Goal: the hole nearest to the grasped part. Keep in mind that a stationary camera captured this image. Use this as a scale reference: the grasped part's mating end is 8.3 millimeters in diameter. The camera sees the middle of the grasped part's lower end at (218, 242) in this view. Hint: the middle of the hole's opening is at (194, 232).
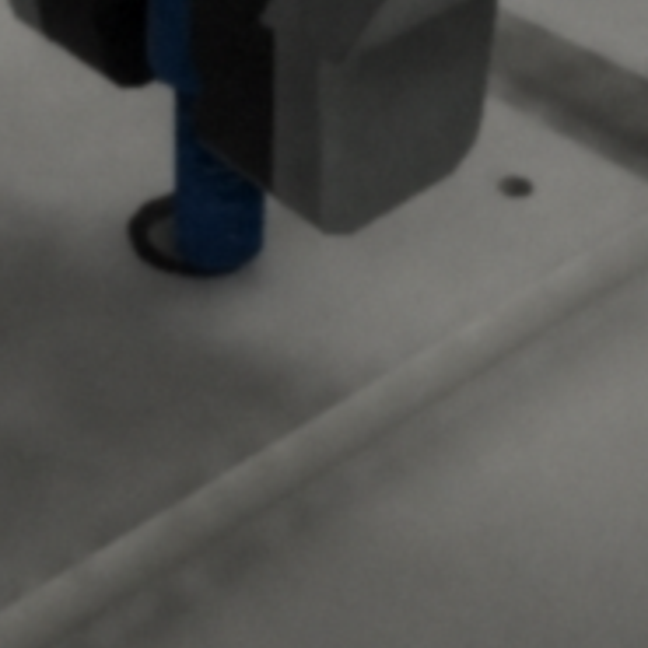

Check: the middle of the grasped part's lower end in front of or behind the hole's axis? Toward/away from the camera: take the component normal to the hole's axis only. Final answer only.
In front

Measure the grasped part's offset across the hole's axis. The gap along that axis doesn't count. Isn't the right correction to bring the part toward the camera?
No

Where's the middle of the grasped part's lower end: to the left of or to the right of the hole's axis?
Right

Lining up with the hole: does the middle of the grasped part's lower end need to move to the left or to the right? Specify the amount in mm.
2 mm left
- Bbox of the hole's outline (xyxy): [148, 203, 241, 262]
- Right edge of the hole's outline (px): (241, 233)
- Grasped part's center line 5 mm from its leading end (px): (219, 200)
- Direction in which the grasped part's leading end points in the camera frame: [0.07, 0.81, 0.58]
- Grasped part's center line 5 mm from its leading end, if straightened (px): (219, 200)
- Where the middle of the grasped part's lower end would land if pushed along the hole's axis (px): (218, 251)
